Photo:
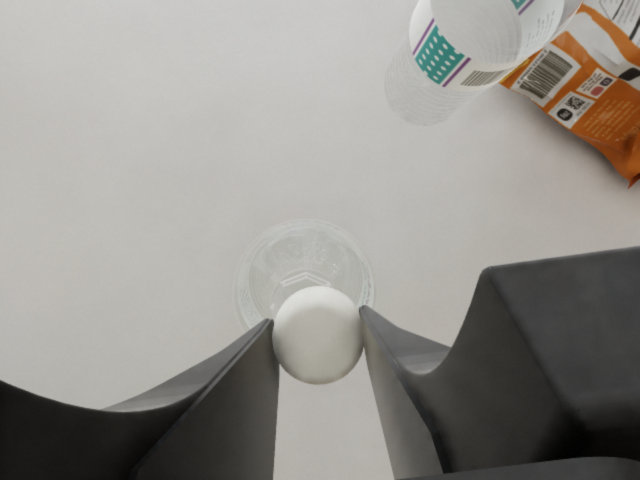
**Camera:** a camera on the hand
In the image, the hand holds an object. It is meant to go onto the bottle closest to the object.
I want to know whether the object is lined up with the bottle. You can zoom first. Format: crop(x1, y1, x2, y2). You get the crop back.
crop(240, 210, 450, 420)
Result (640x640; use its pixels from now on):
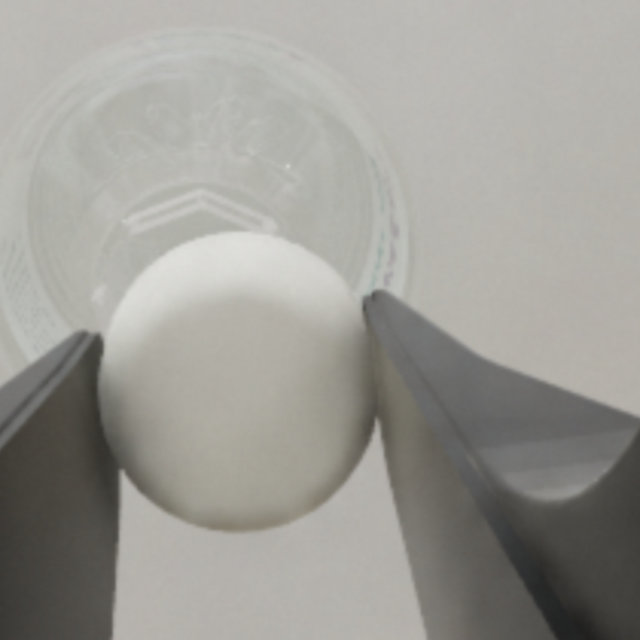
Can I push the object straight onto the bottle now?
Not yet. Swing the object's rear end 2 degrees to the right and 5 degrees toward the top of the picture, pivoting on its leading end. Shift the object 4 mm to the left and 6 mm toward the top of the picture. Then slide it straight on.
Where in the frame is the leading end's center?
(239, 364)
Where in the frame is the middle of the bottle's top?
(199, 303)
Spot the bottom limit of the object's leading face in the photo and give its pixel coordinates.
(240, 494)
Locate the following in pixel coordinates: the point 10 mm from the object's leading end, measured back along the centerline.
(237, 395)
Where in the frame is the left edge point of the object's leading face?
(105, 363)
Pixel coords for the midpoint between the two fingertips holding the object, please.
(226, 341)
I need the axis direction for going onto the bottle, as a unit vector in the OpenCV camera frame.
[-0.03, -0.02, 1.00]
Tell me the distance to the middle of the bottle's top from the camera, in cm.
14.6 cm
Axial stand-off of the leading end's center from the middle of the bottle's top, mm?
Unclear when looking along the axis: about 1 to 17 mm. A side view would help.
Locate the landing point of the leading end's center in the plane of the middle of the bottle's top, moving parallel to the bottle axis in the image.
(239, 357)
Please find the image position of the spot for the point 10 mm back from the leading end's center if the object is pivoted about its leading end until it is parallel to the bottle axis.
(242, 387)
